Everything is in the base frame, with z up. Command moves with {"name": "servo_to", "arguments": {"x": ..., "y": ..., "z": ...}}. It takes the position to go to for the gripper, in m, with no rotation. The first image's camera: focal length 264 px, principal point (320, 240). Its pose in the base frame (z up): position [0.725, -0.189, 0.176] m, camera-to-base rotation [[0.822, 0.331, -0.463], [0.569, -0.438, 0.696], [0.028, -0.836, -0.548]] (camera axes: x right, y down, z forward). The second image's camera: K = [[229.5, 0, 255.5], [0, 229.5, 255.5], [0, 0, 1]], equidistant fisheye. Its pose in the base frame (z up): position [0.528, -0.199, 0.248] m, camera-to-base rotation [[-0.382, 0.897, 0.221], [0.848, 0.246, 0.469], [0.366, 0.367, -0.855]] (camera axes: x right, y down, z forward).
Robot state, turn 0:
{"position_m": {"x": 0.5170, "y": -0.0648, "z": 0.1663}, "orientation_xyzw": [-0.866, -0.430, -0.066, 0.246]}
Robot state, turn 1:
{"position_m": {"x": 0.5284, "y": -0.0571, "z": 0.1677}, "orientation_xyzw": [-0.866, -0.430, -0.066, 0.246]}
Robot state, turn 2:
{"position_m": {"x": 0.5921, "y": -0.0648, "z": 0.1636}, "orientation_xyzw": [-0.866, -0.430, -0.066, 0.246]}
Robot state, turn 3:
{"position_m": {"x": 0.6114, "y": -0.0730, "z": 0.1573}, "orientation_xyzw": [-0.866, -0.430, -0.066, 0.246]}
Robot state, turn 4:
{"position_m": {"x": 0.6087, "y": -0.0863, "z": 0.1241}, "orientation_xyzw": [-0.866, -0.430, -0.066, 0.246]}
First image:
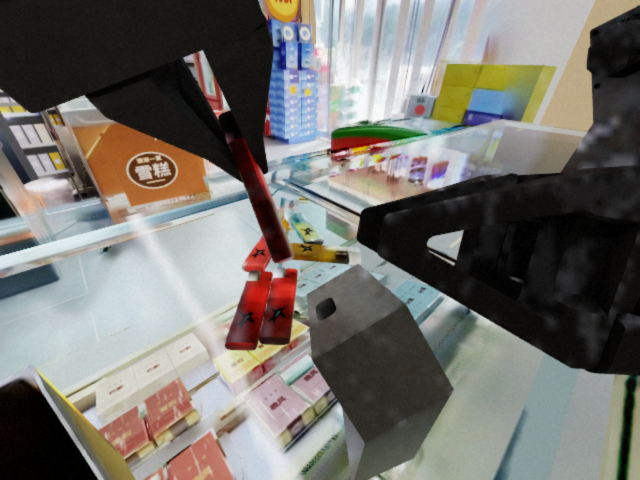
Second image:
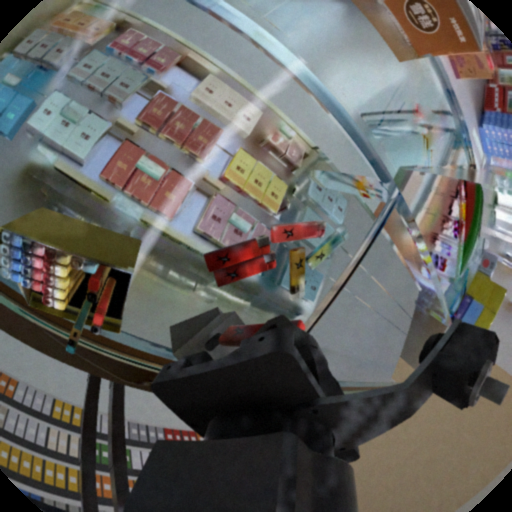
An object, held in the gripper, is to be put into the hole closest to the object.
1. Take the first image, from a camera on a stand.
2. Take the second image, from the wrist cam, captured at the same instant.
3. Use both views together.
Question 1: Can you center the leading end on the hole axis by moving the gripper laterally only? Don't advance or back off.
{"name": "servo_to", "arguments": {"x": 0.6142, "y": -0.0856, "z": 0.1287}}
